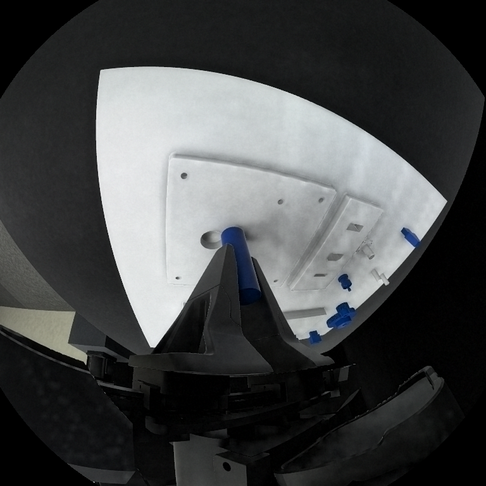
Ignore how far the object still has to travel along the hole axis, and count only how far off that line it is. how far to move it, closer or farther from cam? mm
farther, 4.2 mm

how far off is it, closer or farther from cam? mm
closer, 4.2 mm

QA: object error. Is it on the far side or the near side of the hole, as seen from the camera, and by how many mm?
Near side, 4.2 mm

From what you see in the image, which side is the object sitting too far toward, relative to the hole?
The right

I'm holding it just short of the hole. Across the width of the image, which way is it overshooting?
To the right.

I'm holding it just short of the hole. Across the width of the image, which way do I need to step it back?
To the left.
